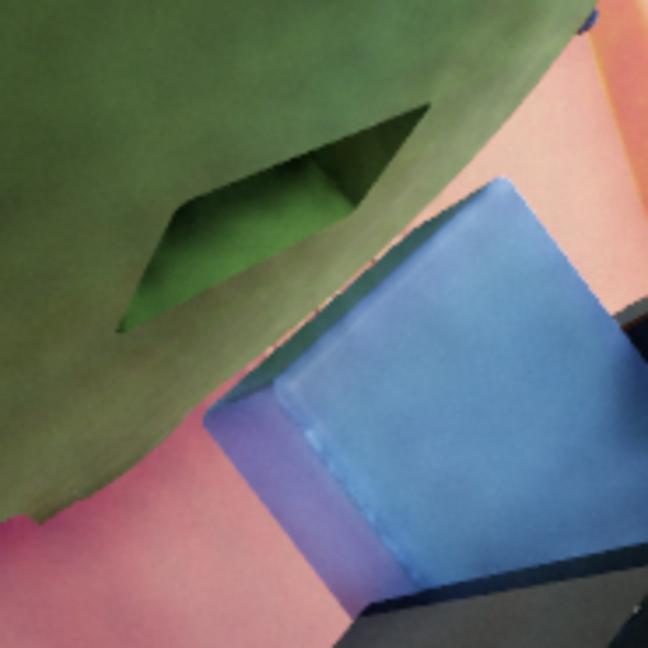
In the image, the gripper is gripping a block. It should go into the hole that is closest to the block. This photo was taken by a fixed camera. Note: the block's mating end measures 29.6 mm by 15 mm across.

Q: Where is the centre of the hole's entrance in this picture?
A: (285, 210)
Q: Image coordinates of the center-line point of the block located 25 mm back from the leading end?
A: (542, 532)
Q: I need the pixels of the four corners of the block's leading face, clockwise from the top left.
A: (187, 419), (412, 227), (508, 167), (268, 379)
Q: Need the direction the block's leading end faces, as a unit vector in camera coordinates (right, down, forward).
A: [-0.60, -0.80, -0.02]
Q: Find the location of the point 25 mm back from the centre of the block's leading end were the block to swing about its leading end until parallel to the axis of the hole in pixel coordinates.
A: (577, 537)
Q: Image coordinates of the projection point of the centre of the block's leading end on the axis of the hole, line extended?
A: (358, 292)
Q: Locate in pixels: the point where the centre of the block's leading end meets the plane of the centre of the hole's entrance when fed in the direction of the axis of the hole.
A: (280, 202)
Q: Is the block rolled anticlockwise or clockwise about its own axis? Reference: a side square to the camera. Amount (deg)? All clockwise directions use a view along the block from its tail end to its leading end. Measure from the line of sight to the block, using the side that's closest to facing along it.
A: clockwise, 34.4°
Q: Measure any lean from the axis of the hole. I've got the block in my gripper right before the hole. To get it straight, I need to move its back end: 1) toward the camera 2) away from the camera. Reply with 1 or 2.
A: 1
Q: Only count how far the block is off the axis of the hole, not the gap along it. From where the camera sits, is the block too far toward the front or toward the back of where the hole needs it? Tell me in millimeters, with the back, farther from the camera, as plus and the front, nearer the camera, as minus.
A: -2.7 mm
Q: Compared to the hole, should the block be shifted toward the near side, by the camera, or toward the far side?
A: Toward the far side, 2.7 mm.
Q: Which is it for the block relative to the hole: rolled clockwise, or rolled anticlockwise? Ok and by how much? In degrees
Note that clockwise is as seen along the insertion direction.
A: anticlockwise, 10.9°
